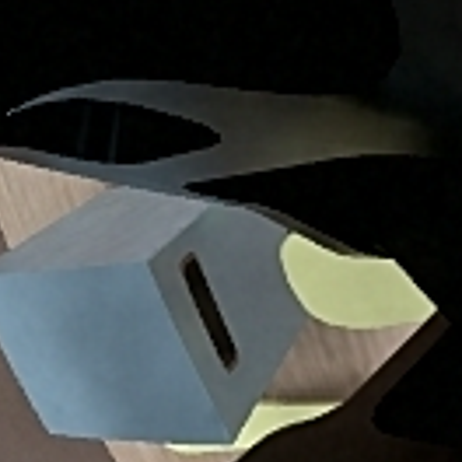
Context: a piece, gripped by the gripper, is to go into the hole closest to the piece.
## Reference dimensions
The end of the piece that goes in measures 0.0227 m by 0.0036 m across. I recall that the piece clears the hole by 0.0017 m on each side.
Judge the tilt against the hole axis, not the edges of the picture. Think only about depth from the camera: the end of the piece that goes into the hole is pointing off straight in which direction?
Away from the camera
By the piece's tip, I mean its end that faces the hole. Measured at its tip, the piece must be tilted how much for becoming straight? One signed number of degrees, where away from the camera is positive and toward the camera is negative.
-15.6°
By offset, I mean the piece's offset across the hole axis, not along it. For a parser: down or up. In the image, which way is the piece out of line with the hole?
up
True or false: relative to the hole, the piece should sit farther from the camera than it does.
True
